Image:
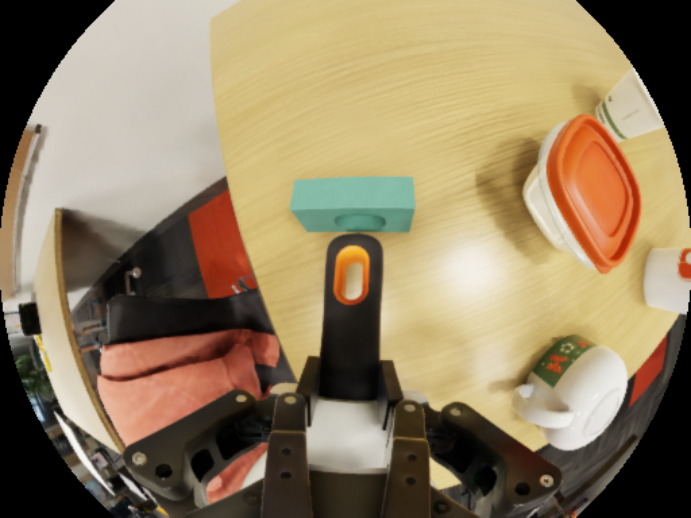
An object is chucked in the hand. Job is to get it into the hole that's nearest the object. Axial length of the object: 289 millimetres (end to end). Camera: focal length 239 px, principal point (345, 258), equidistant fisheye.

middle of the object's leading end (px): (356, 236)
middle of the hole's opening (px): (359, 221)
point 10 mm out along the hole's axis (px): (359, 234)
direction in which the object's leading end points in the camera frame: [0.05, -0.95, 0.29]
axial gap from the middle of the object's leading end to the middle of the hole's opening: 1.62 cm
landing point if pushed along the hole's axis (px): (357, 215)
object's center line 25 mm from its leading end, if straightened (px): (354, 273)
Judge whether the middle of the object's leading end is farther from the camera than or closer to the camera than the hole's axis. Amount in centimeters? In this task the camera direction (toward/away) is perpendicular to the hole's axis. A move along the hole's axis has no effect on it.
Unclear from this view: probably between 1.60 cm closer and 0.60 cm closer. A closer look or another angle would help.
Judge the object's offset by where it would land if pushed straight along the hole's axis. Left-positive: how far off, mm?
2.2 mm
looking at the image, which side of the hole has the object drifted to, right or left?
left
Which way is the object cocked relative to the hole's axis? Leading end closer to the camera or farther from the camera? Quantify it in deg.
1 degree farther
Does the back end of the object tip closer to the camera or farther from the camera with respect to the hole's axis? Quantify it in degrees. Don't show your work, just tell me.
1 degree closer
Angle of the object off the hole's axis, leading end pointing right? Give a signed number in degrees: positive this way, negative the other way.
-1
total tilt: 1 degree
